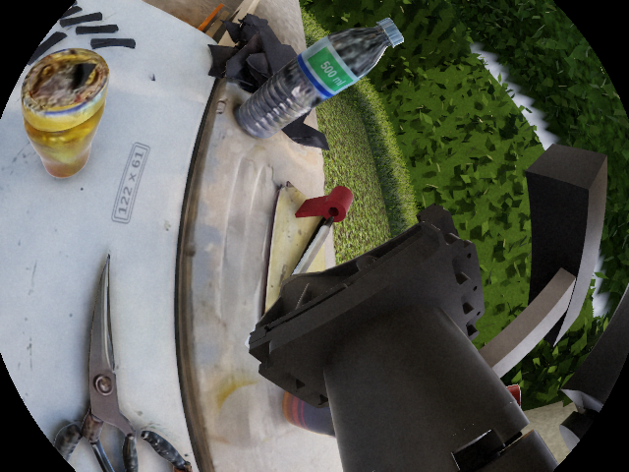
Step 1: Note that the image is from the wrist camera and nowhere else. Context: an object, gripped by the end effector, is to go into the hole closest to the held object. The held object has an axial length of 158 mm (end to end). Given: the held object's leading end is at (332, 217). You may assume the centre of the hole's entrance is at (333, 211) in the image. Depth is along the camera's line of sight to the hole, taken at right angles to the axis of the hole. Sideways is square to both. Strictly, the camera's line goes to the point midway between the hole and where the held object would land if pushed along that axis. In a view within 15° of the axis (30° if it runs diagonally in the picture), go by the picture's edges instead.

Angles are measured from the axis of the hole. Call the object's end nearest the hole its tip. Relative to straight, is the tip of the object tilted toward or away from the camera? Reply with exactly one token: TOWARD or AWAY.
TOWARD
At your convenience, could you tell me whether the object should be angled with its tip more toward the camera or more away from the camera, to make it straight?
Away
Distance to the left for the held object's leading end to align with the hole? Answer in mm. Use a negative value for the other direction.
+2
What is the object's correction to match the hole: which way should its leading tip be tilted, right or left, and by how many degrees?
Left, 2 degrees
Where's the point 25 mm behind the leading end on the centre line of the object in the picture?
(324, 230)
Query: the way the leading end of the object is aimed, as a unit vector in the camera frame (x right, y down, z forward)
[0.39, -0.60, 0.70]
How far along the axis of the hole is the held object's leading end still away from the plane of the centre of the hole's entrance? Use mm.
9 mm
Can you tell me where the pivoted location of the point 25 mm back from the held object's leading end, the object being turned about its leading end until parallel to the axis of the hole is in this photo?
(325, 230)
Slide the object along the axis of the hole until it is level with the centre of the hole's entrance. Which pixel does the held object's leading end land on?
(334, 212)
